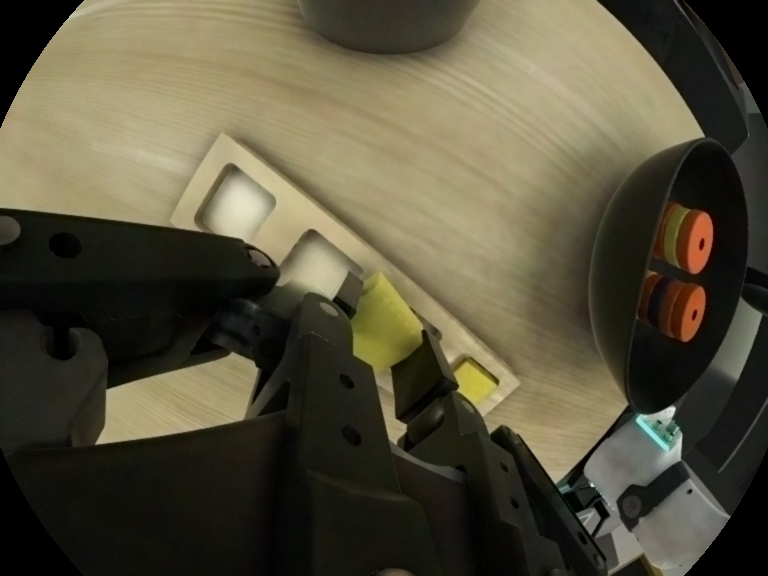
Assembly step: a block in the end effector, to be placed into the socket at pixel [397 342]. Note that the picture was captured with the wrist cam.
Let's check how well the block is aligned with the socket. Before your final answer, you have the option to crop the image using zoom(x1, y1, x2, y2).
zoom(240, 180, 510, 450)
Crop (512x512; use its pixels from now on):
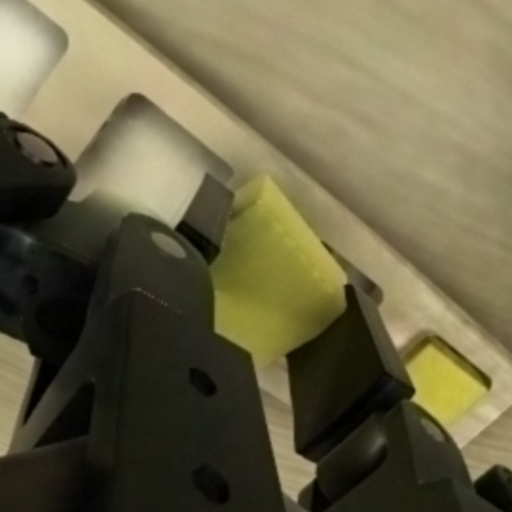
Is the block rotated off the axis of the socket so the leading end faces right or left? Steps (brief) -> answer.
Leading end at (253, 260)
10 mm back along its center line: (248, 282)
If it were straight, that would be at (253, 280)
The difference has a component of 4.9 px left
At about 4.82 px/mm, that's 4.9 / 4.82 = 1.0 mm
Its back end leans asin(1.0 / 10) = 6° that way, so its leading end points right
=> right
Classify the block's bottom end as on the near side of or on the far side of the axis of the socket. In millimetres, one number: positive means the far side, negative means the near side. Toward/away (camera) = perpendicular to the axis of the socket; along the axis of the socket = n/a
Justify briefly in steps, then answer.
Leading end at (253, 260), socket at (298, 307)
Gap along the axis ≈ 14.7 mm
Pushed straight in, it lands at (252, 237)
Its miss has a component of 75.6 px to the near side
Scale that way ≈ 3.51 px/mm
Offset = 75.6 / 3.51 = 21.5 mm
=> -21.5
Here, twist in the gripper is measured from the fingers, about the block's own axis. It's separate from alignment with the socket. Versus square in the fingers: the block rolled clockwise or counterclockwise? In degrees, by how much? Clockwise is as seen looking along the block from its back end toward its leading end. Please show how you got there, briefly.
Across its leading end, its midline runs from (209, 209) to (293, 308)
Square in the fingers, that would run from (198, 220) to (305, 299)
So it's rolled about 14° clockwise
=> clockwise, 14°
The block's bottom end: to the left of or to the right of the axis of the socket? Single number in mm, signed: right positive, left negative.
-9.7
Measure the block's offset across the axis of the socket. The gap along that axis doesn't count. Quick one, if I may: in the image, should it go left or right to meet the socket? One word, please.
right
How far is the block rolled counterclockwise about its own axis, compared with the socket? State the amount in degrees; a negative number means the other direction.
-12
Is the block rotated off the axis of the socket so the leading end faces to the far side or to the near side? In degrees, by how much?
near side, 2°
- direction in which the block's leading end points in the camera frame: [0.05, -0.36, 0.93]
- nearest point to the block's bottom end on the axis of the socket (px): (303, 336)
